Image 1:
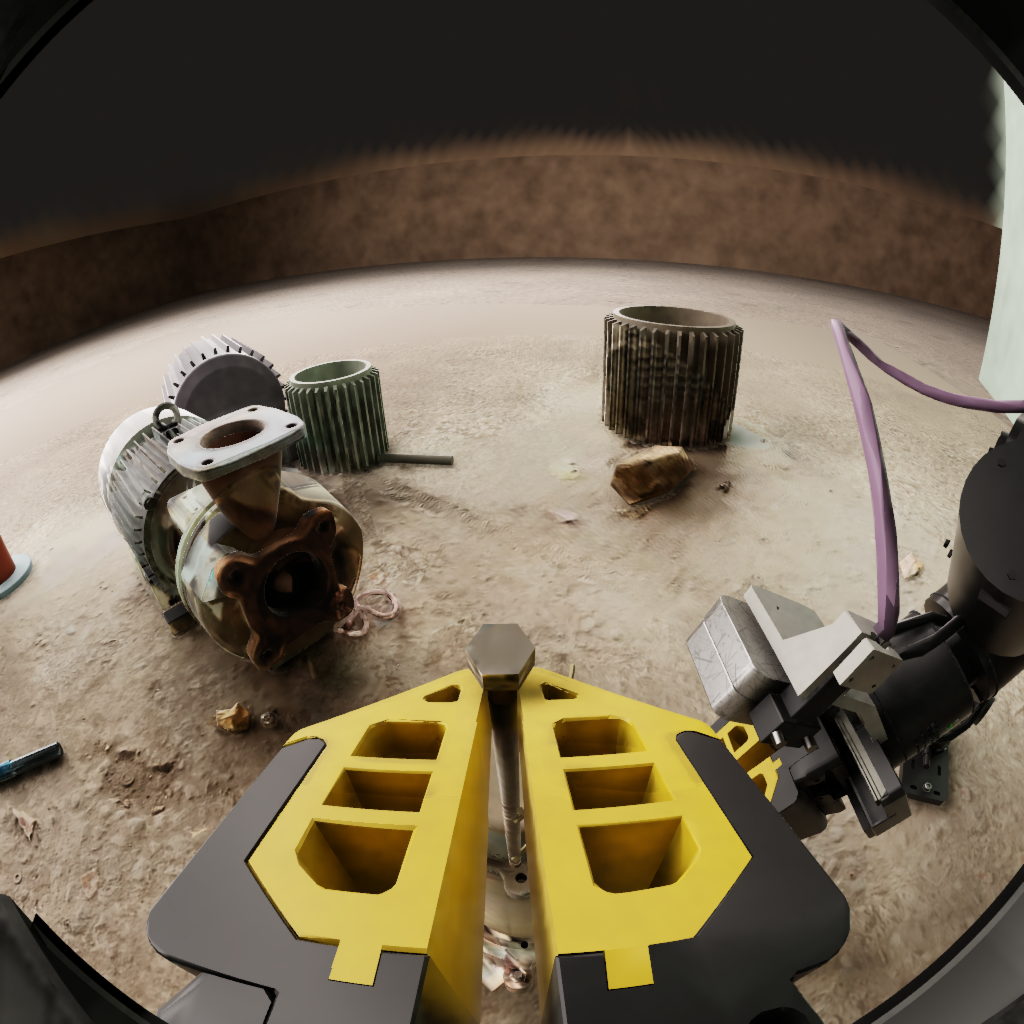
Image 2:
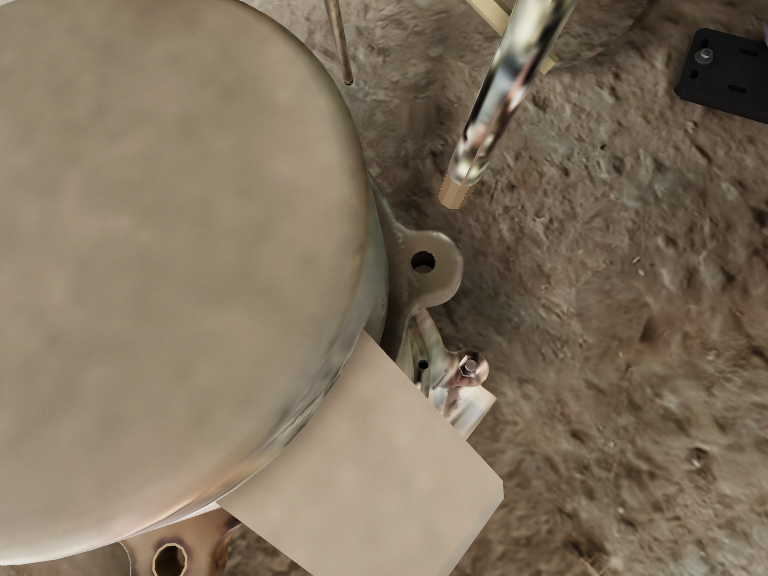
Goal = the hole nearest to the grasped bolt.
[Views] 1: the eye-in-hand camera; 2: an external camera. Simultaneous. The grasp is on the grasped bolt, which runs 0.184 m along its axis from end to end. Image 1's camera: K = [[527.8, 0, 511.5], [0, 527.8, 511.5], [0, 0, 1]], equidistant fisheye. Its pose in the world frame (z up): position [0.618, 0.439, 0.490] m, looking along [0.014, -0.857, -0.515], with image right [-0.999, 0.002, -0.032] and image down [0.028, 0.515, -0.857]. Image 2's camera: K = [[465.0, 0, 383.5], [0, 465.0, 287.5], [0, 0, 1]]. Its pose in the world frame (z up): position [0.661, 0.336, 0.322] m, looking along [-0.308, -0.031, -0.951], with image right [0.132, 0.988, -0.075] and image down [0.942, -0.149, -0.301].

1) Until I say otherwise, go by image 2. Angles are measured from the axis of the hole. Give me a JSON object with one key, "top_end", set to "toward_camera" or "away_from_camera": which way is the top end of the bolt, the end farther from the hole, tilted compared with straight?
{"top_end": "away_from_camera"}
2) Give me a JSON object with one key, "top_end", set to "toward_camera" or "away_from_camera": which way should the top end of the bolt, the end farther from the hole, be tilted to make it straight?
{"top_end": "toward_camera"}
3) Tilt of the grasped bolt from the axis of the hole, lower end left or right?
Left
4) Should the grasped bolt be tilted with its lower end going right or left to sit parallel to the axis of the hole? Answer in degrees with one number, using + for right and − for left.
10
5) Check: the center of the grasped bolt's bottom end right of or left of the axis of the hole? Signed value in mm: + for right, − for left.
4.8
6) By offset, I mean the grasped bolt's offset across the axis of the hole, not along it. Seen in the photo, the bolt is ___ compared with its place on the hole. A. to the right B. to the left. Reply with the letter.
A
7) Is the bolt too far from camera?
No
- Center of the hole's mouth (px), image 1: (521, 878)
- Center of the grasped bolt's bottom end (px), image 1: (515, 863)
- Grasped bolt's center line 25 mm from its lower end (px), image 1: (514, 853)
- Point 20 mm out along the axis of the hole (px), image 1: (520, 865)
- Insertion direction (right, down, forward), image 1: [0.03, 0.86, 0.51]
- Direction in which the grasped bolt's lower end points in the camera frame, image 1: [0.02, 0.75, 0.67]
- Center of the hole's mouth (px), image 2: (423, 262)
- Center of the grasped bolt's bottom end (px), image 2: (452, 197)
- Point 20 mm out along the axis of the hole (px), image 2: (423, 227)
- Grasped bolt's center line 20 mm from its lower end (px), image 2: (490, 117)
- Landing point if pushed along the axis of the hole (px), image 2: (442, 267)
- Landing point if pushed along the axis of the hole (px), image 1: (517, 885)
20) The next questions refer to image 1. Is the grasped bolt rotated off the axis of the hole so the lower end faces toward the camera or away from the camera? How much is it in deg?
11° away
